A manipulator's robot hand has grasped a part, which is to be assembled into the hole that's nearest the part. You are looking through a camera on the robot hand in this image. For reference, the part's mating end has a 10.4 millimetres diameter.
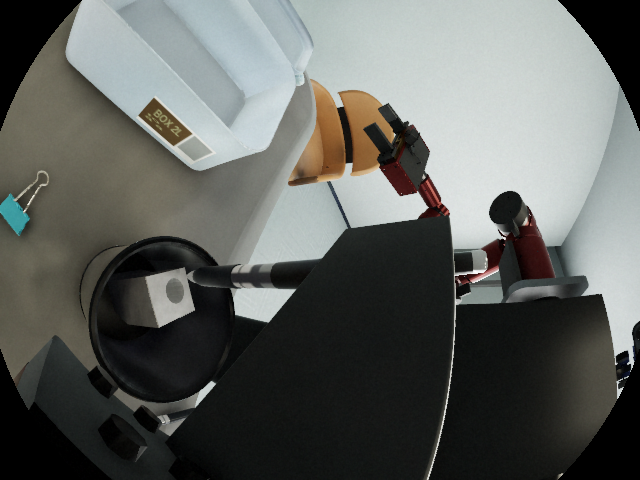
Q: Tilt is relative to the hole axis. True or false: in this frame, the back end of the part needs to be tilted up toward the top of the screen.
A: True

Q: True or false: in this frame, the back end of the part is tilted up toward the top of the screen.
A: False

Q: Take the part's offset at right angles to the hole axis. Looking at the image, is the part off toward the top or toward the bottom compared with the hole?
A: It's off toward the top of the image.

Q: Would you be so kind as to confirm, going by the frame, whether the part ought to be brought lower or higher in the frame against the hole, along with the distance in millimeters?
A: Lower, 8.0 mm

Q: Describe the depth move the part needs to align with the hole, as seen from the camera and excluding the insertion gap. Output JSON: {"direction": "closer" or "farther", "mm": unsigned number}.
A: {"direction": "closer", "mm": 3.5}

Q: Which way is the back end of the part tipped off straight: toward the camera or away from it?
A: The back end is tipped toward the camera.

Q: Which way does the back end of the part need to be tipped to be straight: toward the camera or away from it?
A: The back end needs to be tipped away from the camera.
